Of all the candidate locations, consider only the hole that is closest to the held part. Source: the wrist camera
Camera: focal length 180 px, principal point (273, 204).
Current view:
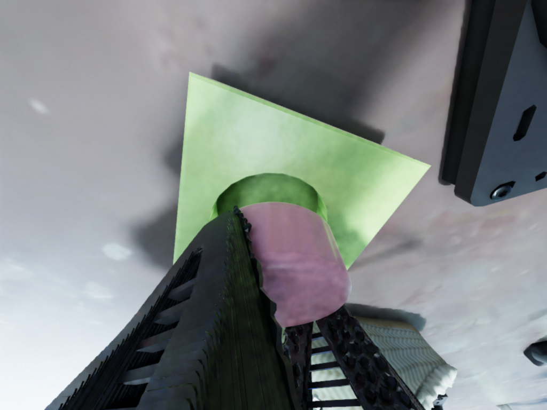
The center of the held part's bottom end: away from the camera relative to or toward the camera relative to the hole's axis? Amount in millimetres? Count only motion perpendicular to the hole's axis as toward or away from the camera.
away, 3 mm

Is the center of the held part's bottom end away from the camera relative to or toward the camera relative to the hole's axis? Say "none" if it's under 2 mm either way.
away

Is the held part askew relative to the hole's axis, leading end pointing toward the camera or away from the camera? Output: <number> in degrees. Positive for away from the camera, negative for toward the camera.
-9

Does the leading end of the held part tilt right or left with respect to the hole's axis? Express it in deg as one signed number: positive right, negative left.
2

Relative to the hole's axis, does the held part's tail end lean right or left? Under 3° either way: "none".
none

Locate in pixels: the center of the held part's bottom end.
(270, 244)

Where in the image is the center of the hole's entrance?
(269, 227)

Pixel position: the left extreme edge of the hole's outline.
(211, 232)

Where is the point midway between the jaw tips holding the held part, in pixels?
(272, 251)

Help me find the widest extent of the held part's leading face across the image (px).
120 px

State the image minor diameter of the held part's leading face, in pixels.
74 px

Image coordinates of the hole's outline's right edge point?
(327, 222)

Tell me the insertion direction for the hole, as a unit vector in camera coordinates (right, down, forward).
[-0.07, -0.52, 0.85]

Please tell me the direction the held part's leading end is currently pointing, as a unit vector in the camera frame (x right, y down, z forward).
[-0.05, -0.66, 0.75]

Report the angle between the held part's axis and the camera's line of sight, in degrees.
54°

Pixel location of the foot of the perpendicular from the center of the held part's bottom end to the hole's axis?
(270, 238)

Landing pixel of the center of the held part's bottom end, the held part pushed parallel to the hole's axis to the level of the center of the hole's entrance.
(269, 233)

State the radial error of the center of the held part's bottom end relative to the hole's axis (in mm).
3 mm
